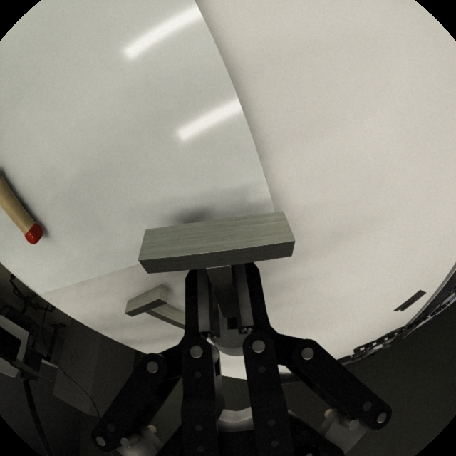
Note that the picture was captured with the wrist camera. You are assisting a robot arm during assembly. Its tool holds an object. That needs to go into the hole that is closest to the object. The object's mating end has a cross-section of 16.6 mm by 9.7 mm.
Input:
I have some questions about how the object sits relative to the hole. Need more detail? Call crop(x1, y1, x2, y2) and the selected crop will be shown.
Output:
crop(180, 240, 300, 360)
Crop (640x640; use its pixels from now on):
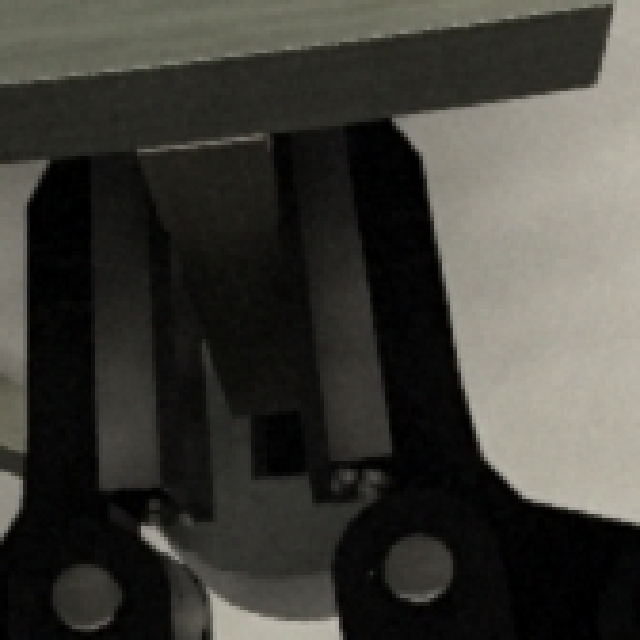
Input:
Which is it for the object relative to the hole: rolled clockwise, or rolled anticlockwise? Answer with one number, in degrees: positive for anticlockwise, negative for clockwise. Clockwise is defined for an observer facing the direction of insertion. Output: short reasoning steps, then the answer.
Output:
Across its leading end, its midline runs from (228, 357) to (306, 348)
Matched to the hole, that would run from (228, 356) to (306, 349)
So it's rolled about 2° anticlockwise
=> 2
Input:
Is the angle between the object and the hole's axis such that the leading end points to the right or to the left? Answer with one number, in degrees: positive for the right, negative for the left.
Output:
-1
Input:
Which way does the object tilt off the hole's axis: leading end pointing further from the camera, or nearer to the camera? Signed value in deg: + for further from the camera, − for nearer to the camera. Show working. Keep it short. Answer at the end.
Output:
If it were straight, the object would be seen about 27° from end-on
It's seen about 23° from end-on
Its back end leans 27 - 23 = 4° nearer to the camera, so its leading end points further from the camera
=> 4
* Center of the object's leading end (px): (267, 353)
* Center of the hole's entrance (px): (288, 417)
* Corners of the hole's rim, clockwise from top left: (247, 366), (322, 357), (333, 471), (252, 479)
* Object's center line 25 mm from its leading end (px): (244, 262)
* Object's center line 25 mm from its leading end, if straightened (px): (237, 248)
